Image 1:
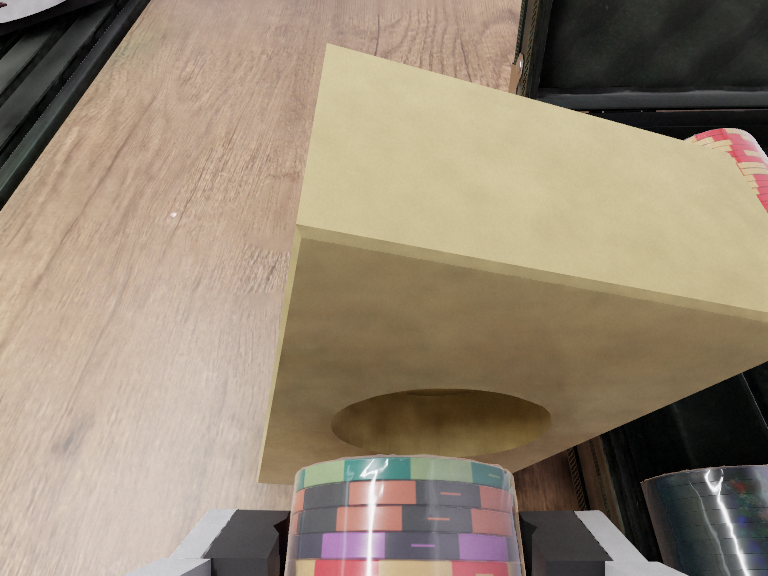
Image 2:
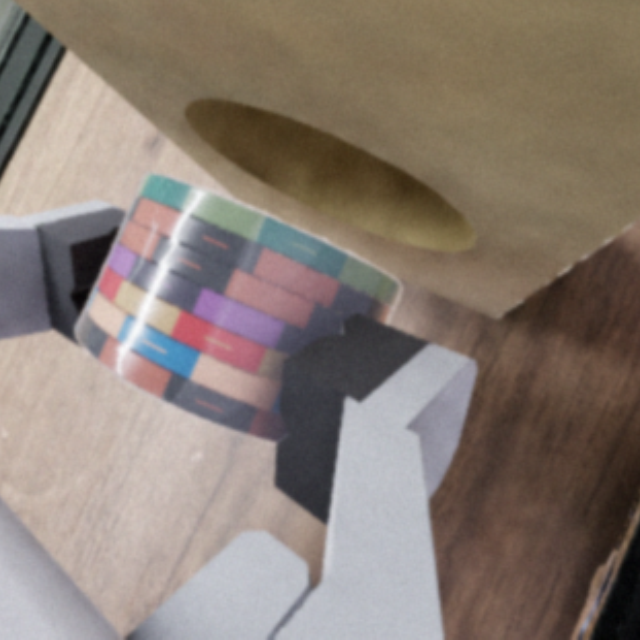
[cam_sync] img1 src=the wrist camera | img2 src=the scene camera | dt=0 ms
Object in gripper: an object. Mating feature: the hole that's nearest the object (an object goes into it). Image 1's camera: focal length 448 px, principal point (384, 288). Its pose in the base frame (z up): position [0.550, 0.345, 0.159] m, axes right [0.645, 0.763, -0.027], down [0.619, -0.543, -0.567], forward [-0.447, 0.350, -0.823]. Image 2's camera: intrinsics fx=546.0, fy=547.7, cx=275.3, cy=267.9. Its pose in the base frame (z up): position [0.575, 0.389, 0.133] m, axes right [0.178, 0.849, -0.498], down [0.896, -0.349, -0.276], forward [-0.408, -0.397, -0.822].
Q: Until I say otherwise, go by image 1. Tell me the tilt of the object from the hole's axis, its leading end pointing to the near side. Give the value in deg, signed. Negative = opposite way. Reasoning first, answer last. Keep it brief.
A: If it were straight, the object would be seen about 78° from end-on
It's seen about 80° from end-on
Its rear end leans 80 - 78 = 2° to the far side, so its leading end points to the near side
Answer: 2
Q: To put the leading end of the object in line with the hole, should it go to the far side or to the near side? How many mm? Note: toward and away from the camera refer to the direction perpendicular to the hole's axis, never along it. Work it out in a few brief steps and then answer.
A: Image 1: leading end at (403, 474), hole at (439, 430)
Image 2: leading end at (276, 228), hole at (326, 184)
Let g be the gap along the axis, d the offset away from image 1's camera, and s the offset to the right in image 1
s ≈ -7.2 mm
In image 1 it looks 8.1 mm out along the axis: 0.96 g + 0.29 d + 0.01 s = 8.1
In image 2 it looks -4.0 mm across the axis (right is positive): 0.59 d + 0.81 s = -4.0
Solving: g = 7.6 mm, d = 3.1 mm
Answer: near side, 3.1 mm
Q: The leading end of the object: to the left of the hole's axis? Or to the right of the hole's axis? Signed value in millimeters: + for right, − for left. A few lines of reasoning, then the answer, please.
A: Leading end at (403, 474), hole at (439, 430)
Gap along the axis ≈ 7.6 mm
Pushed straight in, it lands at (403, 435)
Its miss has a component of 36.4 px left
Scale that way ≈ 5.04 px/mm
Offset = 36.4 / 5.04 = 7.2 mm
Answer: -7.2
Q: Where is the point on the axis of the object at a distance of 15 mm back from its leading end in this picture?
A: (404, 566)
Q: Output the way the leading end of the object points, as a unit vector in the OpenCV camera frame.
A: [0.01, -0.85, 0.53]
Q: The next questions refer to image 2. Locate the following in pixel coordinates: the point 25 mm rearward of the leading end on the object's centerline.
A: (208, 382)
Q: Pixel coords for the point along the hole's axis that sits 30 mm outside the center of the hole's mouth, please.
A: (232, 384)
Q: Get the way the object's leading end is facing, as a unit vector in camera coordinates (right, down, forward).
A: [0.40, -0.92, 0.01]
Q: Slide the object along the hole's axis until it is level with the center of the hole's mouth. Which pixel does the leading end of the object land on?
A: (297, 182)
